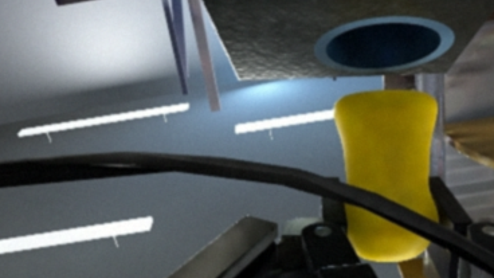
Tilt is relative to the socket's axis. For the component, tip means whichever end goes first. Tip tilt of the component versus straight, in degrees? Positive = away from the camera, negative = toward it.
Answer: -5°
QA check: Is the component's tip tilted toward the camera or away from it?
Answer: The tip is tilted 5° toward the camera.
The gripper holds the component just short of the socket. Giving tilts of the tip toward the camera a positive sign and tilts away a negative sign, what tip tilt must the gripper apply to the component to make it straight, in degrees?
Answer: -5°
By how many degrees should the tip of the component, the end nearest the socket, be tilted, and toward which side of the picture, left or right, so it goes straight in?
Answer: 2° to the left
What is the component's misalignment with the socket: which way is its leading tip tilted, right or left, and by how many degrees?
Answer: Right, 2 degrees
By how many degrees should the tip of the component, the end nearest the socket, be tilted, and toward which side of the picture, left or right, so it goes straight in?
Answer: 2° to the left
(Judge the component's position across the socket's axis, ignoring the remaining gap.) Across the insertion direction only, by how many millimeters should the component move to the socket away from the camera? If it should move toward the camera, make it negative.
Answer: -16 mm
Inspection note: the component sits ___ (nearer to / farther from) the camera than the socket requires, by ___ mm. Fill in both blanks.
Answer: Farther from, 16 mm
